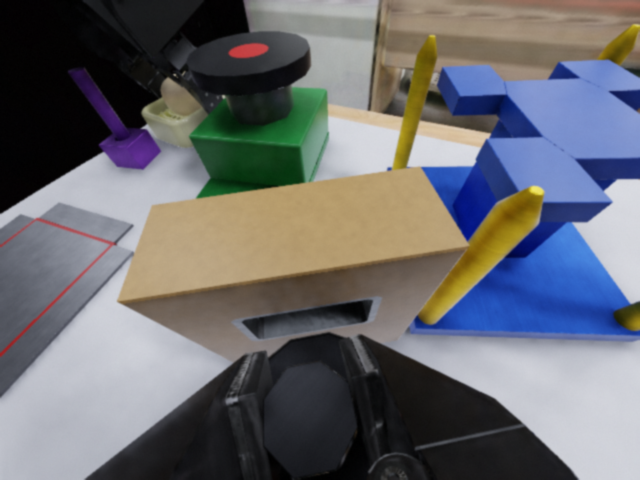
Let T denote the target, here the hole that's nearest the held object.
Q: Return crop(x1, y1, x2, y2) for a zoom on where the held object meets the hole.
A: crop(140, 170, 450, 480)
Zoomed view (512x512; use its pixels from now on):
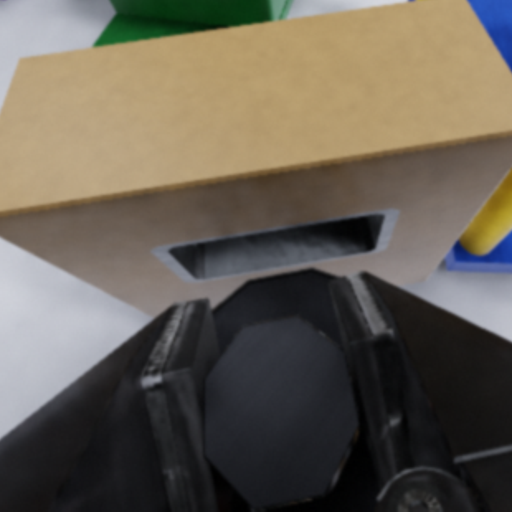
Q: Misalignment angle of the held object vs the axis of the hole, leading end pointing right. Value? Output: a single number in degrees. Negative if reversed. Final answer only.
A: -0.7
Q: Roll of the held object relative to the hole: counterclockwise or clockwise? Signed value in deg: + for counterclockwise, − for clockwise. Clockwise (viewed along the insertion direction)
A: 0.9
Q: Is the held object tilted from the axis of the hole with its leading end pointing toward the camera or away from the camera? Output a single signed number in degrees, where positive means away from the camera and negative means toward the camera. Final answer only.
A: 6.0
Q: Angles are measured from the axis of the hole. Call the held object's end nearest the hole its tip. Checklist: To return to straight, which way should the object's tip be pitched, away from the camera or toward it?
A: The tip should be pitched 6.0° toward the camera.
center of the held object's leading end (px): (286, 292)
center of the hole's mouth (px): (282, 249)
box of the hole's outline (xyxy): [164, 212, 386, 280]
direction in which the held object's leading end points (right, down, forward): [-0.15, -0.73, 0.67]
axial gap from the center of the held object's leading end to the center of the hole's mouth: 11.0 mm
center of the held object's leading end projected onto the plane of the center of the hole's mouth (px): (281, 250)
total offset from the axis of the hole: 0.4 mm
